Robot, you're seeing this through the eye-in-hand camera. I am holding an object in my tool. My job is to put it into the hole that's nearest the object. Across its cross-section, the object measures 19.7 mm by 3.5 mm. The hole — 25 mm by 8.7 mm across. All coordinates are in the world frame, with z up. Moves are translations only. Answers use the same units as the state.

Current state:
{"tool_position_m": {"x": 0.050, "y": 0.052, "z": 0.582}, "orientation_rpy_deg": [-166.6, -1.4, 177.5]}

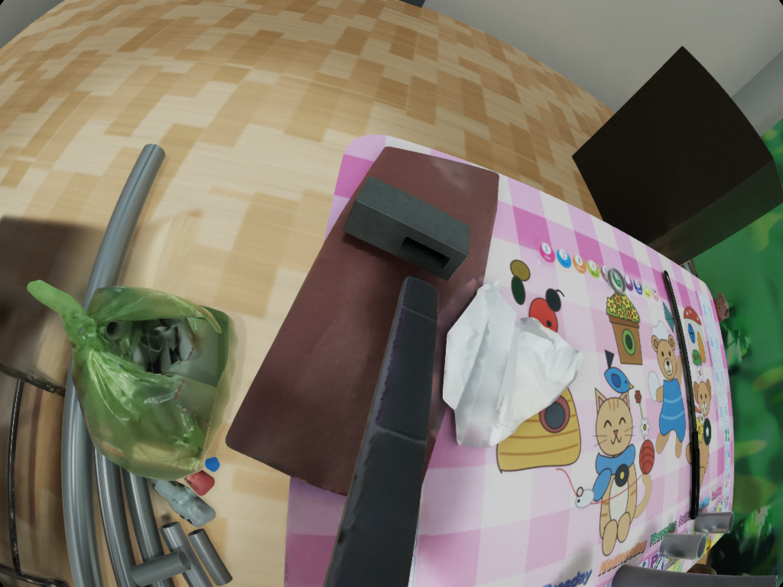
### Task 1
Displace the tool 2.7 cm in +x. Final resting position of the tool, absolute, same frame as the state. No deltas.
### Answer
{"x": 0.077, "y": 0.052, "z": 0.582}
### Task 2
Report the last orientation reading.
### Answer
[-166.6, -1.4, 177.5]
